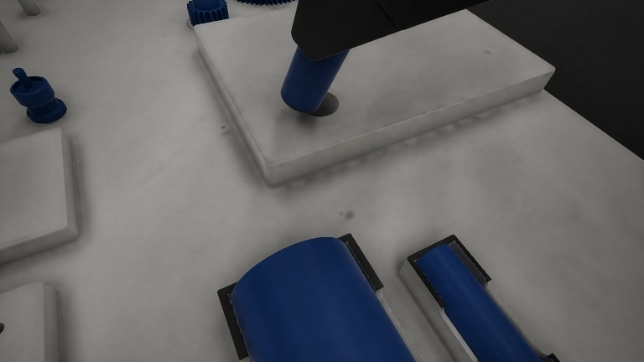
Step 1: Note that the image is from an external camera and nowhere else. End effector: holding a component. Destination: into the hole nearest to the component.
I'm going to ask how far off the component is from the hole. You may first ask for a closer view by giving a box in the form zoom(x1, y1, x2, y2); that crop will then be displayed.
zoom(210, 30, 360, 180)
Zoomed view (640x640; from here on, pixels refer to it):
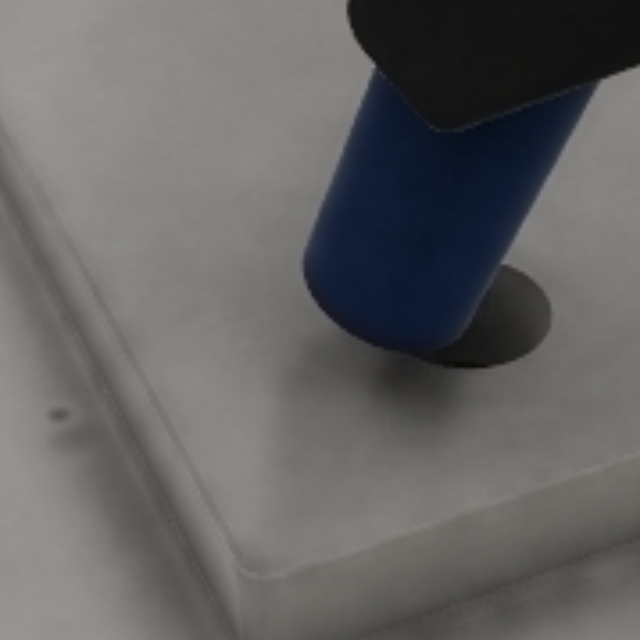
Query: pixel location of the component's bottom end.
[386, 287]
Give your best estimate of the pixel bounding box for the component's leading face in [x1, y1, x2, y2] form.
[300, 221, 469, 357]
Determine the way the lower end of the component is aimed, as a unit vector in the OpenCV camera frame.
[-0.37, 0.49, 0.79]
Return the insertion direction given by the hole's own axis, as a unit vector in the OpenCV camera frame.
[-0.04, 0.62, 0.78]
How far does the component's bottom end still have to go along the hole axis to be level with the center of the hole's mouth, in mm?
7.3 mm
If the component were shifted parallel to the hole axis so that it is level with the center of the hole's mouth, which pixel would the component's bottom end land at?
[386, 350]
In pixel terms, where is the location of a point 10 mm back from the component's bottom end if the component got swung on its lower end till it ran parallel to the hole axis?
[385, 192]
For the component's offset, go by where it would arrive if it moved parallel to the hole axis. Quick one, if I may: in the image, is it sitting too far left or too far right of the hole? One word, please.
left
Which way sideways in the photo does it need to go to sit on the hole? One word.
right
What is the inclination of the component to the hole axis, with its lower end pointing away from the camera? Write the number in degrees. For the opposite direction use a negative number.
7
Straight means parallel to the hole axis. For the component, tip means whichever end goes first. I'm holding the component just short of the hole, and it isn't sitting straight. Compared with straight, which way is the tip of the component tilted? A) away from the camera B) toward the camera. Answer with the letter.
A
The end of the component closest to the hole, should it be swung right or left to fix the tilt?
It should be swung right.
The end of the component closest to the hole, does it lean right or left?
It leans left.
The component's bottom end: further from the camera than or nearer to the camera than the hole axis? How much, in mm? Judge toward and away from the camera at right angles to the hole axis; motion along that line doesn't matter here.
Nearer, 6.4 mm
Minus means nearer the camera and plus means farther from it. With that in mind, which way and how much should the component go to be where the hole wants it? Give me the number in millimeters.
+6.4 mm
